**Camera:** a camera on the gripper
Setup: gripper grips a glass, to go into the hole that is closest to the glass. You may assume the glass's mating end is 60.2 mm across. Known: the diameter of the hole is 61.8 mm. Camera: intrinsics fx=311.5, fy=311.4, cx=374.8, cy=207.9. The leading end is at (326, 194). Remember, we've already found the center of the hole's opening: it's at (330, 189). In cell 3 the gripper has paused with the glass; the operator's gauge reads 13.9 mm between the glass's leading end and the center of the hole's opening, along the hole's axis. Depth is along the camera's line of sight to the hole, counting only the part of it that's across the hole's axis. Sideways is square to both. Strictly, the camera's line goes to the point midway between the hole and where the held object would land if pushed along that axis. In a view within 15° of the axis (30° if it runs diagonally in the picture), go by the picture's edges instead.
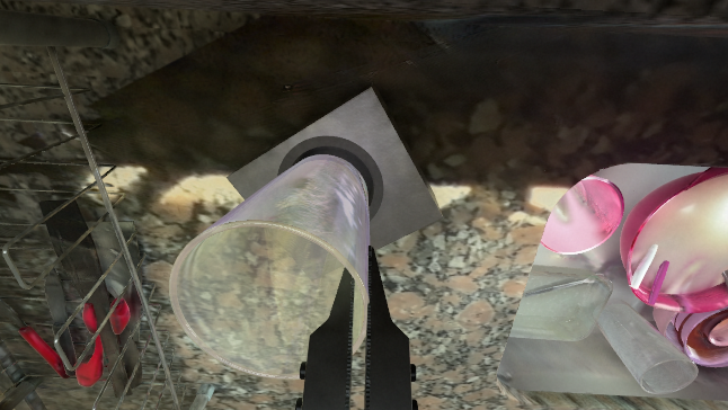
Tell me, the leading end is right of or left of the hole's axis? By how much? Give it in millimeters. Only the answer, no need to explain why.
left, 0.9 mm

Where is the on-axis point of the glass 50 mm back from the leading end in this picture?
(309, 229)

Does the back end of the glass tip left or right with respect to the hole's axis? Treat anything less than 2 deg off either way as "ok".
ok

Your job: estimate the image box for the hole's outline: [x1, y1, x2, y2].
[286, 146, 373, 227]

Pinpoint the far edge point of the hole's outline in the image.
(315, 223)

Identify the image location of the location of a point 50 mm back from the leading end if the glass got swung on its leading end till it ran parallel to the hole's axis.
(311, 231)

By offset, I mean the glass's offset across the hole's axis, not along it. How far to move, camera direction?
1.8 mm away from the camera.

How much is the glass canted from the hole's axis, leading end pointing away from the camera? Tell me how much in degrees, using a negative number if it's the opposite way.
1.2

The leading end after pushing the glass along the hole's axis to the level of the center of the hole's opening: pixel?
(330, 186)
